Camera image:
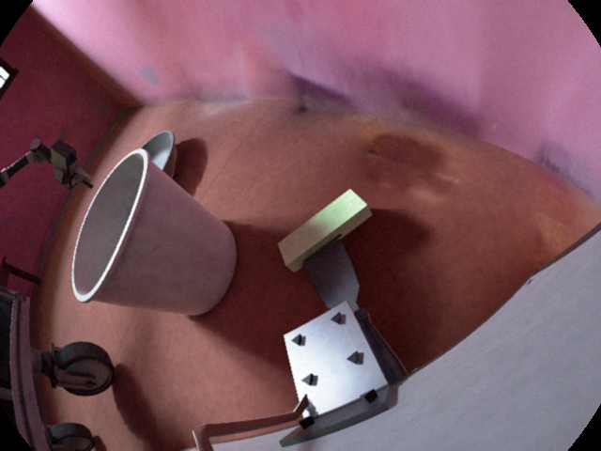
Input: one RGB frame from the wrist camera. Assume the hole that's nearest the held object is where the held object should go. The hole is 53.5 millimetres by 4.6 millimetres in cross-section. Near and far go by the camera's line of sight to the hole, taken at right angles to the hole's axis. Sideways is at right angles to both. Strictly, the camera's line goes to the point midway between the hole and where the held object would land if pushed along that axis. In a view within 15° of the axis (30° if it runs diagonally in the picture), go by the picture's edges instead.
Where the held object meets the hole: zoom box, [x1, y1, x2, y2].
[280, 230, 400, 350]
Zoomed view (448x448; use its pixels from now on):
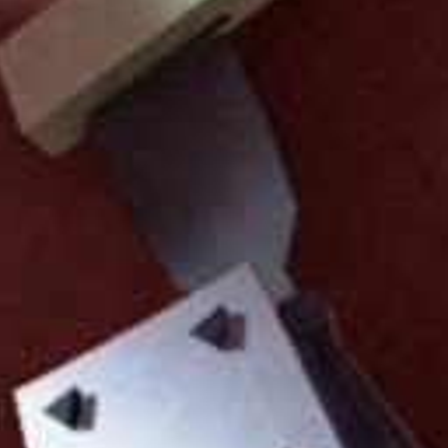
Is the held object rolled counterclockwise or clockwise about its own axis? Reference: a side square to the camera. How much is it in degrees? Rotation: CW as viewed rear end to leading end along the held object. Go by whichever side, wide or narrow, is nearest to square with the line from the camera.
9.9° counterclockwise
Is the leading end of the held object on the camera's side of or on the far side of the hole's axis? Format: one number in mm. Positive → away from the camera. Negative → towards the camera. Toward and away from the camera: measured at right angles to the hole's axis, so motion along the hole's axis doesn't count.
-1.6
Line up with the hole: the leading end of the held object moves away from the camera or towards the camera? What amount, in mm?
1.6 mm away
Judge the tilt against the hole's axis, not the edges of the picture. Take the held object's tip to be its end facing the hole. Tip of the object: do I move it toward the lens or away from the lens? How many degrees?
Toward the lens, 5.4°
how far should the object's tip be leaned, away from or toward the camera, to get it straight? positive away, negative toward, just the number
-5.4°
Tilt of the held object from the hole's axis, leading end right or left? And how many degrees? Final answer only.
1.6° right
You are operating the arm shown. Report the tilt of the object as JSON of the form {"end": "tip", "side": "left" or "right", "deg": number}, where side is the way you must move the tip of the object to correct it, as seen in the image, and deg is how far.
{"end": "tip", "side": "left", "deg": 1.6}
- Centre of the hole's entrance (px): (157, 69)
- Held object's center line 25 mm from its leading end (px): (179, 135)
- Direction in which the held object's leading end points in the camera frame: [-0.23, -0.49, 0.84]
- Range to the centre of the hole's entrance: 26.4 cm
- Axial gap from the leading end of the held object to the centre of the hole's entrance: 4.8 mm
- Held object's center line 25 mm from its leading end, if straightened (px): (184, 138)
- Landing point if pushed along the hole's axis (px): (146, 71)
